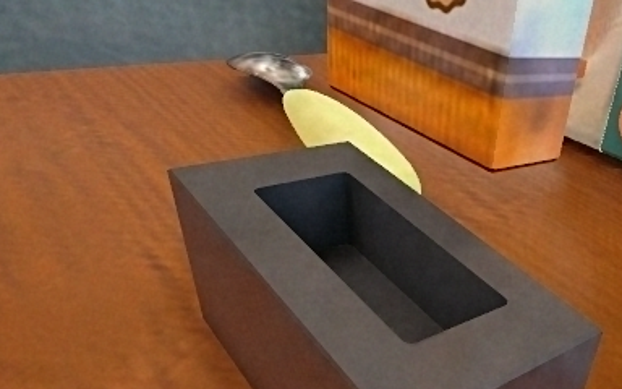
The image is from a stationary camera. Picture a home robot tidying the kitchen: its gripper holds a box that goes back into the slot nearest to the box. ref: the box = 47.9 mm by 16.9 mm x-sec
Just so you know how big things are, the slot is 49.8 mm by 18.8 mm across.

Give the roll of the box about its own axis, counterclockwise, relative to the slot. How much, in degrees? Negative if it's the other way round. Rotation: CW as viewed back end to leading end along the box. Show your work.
Across its leading end, its midline runs from (398, 127) to (469, 120)
Matched to the slot, that would run from (396, 126) to (471, 121)
So it's rolled about 3° counterclockwise
So: 3
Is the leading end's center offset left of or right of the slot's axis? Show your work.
Leading end at (435, 124), slot at (371, 241)
Gap along the axis ≈ 12.5 mm
Pushed straight in, it lands at (431, 186)
Its miss has a component of 58.2 px right
Scale that way ≈ 5.58 px/mm
Offset = 58.2 / 5.58 = 10.4 mm
So: Right
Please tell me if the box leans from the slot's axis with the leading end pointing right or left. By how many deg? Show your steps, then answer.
Leading end at (435, 124)
10 mm back along its center line: (441, 66)
If it were straight, that would be at (439, 67)
The difference has a component of 1.6 px right
At about 5.78 px/mm, that's 1.6 / 5.78 = 0.3 mm
Its back end leans asin(0.3 / 10) = 2° that way, so its leading end points left
So: Left, 2 degrees
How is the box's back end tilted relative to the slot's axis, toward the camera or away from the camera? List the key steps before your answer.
If it were straight, the box would be seen about 70° from end-on
It's seen about 74° from end-on
Its back end leans 74 - 70 = 4° away from the camera, so its leading end points toward the camera
So: Away
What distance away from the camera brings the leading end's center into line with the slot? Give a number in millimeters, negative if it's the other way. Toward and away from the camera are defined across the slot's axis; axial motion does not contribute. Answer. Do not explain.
-22.2
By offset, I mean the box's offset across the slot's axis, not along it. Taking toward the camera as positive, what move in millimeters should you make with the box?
22.2 mm
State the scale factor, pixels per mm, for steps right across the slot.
6.2
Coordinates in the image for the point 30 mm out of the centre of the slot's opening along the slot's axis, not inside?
(369, 47)
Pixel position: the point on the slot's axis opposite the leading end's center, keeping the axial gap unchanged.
(370, 170)
